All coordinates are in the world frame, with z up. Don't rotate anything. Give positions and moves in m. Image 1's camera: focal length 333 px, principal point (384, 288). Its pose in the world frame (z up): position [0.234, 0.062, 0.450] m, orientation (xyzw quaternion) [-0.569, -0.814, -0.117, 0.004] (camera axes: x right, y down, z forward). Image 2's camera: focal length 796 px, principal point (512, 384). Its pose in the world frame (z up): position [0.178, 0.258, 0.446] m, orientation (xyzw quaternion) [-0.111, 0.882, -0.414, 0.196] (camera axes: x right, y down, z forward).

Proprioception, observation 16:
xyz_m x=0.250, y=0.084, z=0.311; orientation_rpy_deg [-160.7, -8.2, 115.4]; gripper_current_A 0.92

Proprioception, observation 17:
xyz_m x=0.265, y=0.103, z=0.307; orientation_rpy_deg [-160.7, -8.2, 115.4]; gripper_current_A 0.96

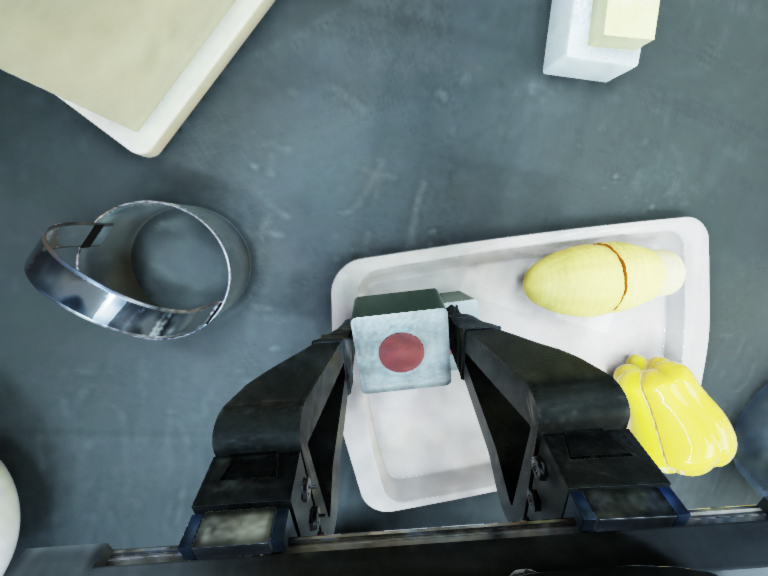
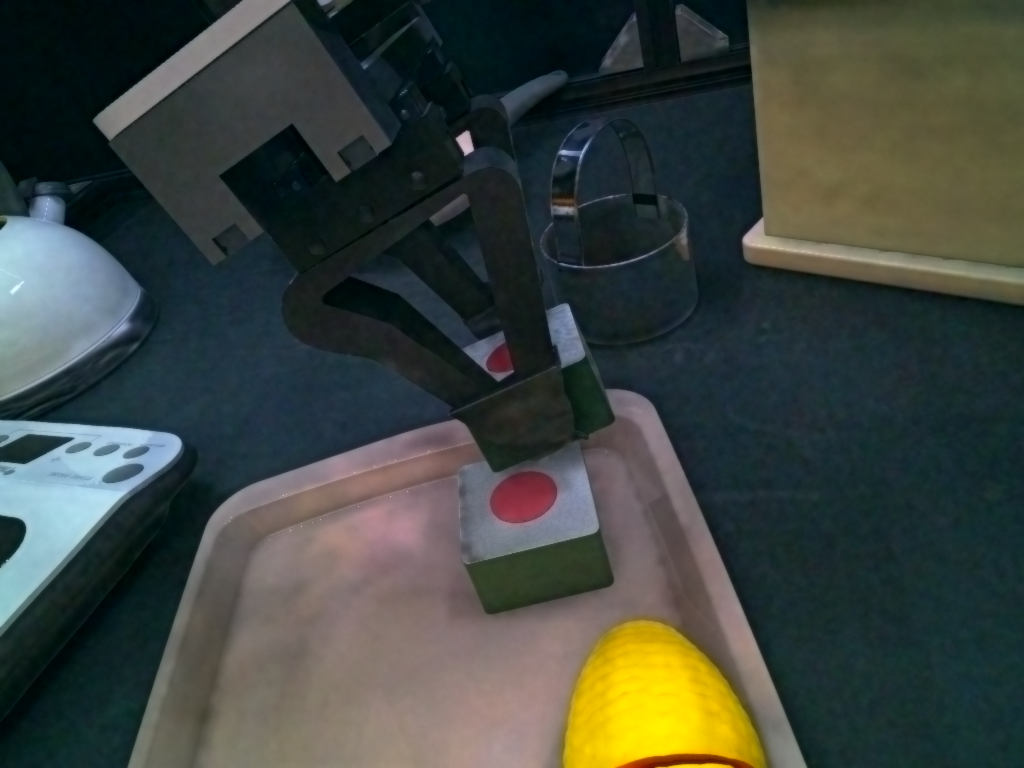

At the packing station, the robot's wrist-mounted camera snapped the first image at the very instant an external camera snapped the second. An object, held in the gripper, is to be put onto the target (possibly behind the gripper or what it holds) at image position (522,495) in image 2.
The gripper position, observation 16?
x=0.250, y=0.084, z=0.311
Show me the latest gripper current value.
0.96 A
